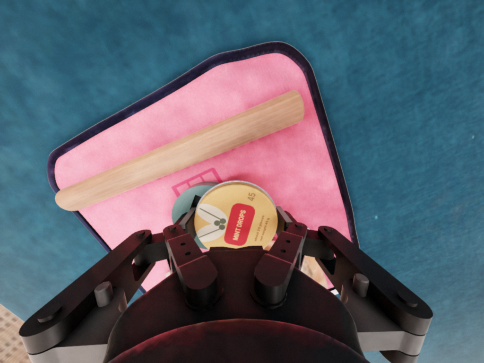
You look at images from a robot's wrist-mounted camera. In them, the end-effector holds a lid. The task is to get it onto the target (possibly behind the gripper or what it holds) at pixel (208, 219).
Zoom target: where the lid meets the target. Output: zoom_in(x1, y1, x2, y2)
zoom_in(150, 100, 350, 300)
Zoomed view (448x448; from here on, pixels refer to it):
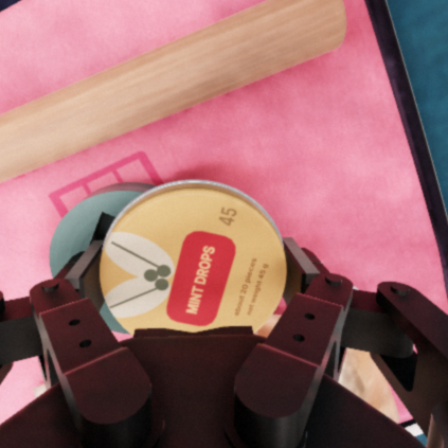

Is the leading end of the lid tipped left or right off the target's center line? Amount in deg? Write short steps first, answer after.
Leading end at (194, 267)
10 mm back along its center line: (194, 280)
If it were straight, that would be at (192, 281)
The difference has a component of 1.2 px right
At about 2.51 px/mm, that's 1.2 / 2.51 = 0.5 mm
Its back end leans asin(0.5 / 10) = 3° that way, so its leading end points left
Final answer: Left, 3°

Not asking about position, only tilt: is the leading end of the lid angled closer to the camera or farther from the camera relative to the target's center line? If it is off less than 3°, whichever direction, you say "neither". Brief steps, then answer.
If it were straight, the lid would be seen about 32° from end-on
It's seen about 30° from end-on
Its back end leans 32 - 30 = 2° closer to the camera, so its leading end points farther from the camera
Final answer: neither

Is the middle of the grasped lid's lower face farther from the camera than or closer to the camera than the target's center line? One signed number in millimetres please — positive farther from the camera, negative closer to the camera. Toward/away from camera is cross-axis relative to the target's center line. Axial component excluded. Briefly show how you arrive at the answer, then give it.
Leading end at (194, 267), target at (130, 267)
Gap along the axis ≈ 7.0 mm
Pushed straight on, it lands at (194, 258)
Its miss has a component of 24.9 px closer to the camera
Scale that way ≈ 1.96 px/mm
Offset = 24.9 / 1.96 = 12.7 mm
Final answer: -12.7

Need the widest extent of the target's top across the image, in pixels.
164 px

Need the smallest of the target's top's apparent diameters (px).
141 px

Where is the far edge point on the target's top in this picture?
(114, 332)

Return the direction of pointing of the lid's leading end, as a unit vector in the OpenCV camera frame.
[-0.04, -0.27, 0.96]

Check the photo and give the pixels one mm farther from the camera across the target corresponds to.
1.9

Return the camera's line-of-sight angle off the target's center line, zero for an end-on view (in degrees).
34°
